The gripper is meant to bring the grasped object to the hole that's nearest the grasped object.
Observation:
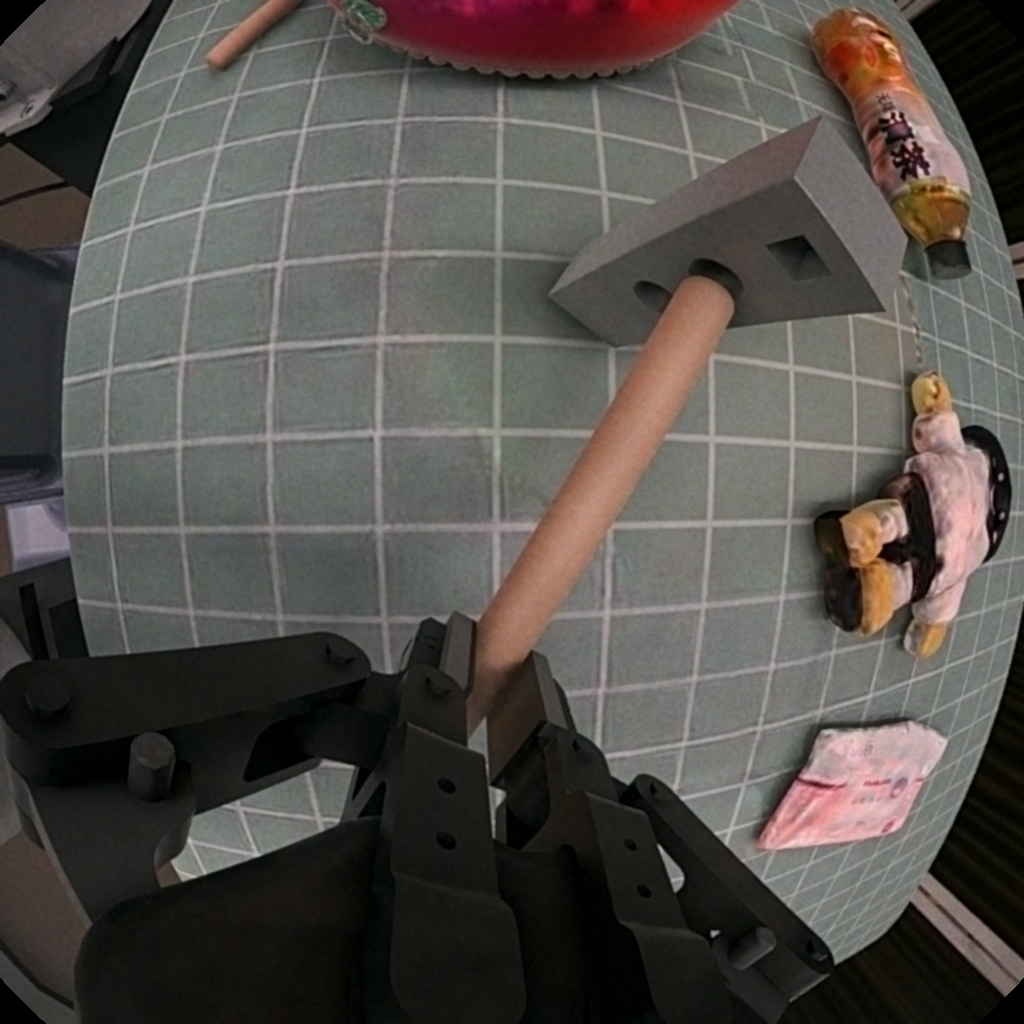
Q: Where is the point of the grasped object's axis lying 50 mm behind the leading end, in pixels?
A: x=620, y=448
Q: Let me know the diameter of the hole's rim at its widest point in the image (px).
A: 63 px
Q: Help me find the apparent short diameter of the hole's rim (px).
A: 33 px
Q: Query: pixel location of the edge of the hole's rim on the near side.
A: x=724, y=265
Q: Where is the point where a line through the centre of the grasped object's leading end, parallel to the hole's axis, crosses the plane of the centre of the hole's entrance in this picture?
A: x=715, y=283
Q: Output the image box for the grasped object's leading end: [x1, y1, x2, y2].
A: [688, 272, 735, 306]
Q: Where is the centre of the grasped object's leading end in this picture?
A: x=711, y=289
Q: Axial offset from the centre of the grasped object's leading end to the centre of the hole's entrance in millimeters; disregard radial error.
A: 2.3 mm
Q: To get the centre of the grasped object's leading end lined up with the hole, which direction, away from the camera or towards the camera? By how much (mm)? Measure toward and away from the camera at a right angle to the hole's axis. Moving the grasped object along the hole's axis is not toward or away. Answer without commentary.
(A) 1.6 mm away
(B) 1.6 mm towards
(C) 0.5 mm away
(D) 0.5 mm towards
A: B
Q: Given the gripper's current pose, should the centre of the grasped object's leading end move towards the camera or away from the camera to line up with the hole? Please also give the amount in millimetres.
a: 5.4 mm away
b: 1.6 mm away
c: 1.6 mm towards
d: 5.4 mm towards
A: c
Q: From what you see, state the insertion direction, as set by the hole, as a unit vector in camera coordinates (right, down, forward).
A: [0.53, -0.85, -0.03]
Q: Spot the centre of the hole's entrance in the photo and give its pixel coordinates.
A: x=715, y=280
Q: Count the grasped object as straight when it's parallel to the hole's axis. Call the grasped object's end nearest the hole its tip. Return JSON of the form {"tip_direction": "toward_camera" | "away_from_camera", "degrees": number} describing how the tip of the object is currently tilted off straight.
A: {"tip_direction": "toward_camera", "degrees": 5.3}
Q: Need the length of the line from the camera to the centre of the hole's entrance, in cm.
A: 13.3 cm
